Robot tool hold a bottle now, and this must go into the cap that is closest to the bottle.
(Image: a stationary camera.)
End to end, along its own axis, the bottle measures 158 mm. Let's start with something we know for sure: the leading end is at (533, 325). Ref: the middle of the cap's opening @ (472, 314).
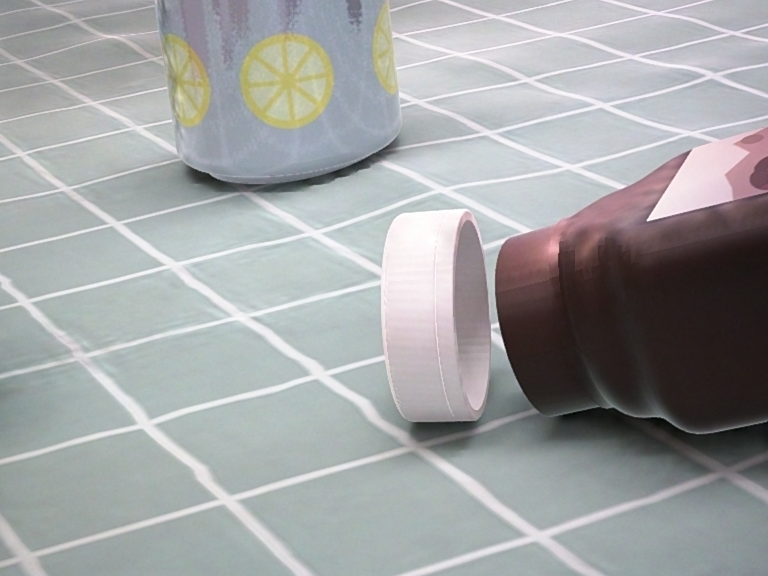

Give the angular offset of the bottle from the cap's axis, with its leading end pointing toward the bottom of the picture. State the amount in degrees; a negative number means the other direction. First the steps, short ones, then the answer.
Leading end at (533, 325)
30 mm back along its center line: (681, 292)
If it were straight, that would be at (691, 319)
The difference has a component of 28.0 px toward the top of the picture
At about 5.33 px/mm, that's 28.0 / 5.33 = 5.3 mm
Its tail end leans asin(5.3 / 30) = 10° that way, so its leading end points toward the bottom of the picture
Answer: 10

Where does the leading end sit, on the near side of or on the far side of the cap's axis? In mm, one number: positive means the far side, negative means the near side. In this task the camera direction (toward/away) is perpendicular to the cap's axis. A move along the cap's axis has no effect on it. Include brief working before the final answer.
Leading end at (533, 325), cap at (472, 314)
Gap along the axis ≈ 11.6 mm
Pushed straight in, it lands at (474, 328)
Its miss has a component of 1.5 px to the far side
Scale that way ≈ 0.93 px/mm
Offset = 1.5 / 0.93 = 1.6 mm
Answer: 1.6

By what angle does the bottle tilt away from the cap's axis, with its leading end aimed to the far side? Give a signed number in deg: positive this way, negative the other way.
13

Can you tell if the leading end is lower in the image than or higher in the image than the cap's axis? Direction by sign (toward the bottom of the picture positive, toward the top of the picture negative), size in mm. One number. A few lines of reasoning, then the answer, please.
Leading end at (533, 325), cap at (472, 314)
Gap along the axis ≈ 11.6 mm
Pushed straight in, it lands at (474, 328)
Its miss has a component of 13.4 px toward the bottom of the picture
Scale that way ≈ 5.18 px/mm
Offset = 13.4 / 5.18 = 2.6 mm
Answer: 2.6

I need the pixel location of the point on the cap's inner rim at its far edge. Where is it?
(489, 314)

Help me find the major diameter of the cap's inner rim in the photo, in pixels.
191

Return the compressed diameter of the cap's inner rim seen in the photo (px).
34

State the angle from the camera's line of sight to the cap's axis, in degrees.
80

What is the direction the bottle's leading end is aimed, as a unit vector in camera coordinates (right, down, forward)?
[-0.88, 0.22, 0.42]

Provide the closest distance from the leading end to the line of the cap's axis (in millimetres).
3.0
